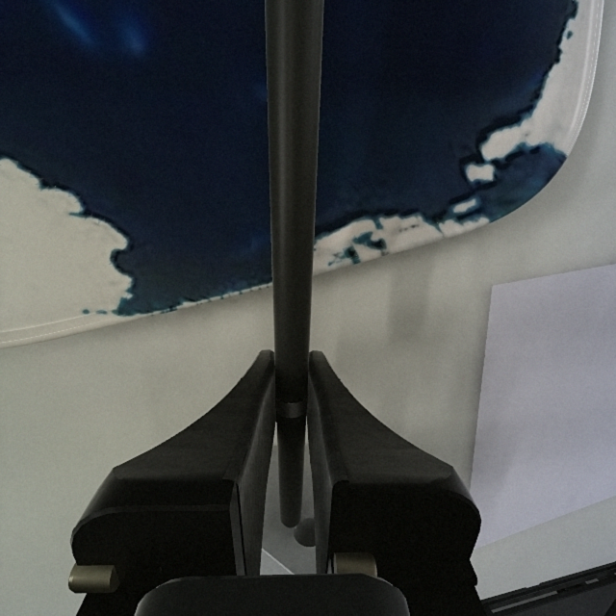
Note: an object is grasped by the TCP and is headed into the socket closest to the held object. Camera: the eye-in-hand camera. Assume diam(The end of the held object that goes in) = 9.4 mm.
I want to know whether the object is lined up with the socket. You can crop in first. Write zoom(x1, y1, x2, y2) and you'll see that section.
zoom(230, 460, 350, 580)
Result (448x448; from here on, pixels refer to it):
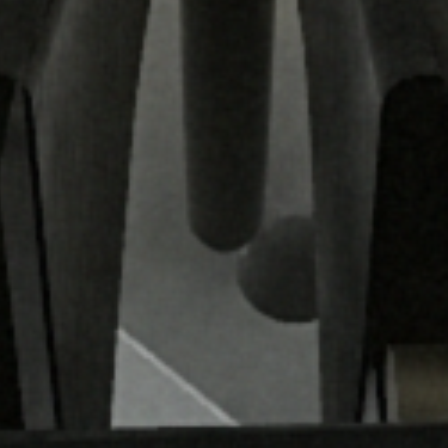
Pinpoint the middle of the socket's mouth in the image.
(294, 260)
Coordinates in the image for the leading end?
(225, 234)
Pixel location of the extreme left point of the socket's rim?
(233, 259)
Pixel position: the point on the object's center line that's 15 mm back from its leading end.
(226, 132)
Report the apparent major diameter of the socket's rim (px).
122
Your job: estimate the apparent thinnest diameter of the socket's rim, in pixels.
119
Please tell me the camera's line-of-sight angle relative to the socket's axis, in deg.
34
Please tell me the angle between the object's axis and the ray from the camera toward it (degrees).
35
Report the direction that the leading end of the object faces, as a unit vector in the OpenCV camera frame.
[-0.02, 0.92, 0.38]
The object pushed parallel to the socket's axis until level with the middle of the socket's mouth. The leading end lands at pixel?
(225, 247)
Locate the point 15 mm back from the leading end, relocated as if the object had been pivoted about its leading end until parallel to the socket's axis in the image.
(226, 133)
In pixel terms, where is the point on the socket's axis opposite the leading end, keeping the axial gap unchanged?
(294, 248)
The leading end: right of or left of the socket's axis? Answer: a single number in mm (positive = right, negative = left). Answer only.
-7.2
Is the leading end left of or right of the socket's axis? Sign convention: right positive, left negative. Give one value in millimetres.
-7.2
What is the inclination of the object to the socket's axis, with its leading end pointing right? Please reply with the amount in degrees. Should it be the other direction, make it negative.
0
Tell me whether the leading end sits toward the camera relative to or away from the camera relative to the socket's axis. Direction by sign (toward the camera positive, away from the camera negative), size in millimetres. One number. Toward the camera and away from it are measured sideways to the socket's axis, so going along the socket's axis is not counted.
-1.3
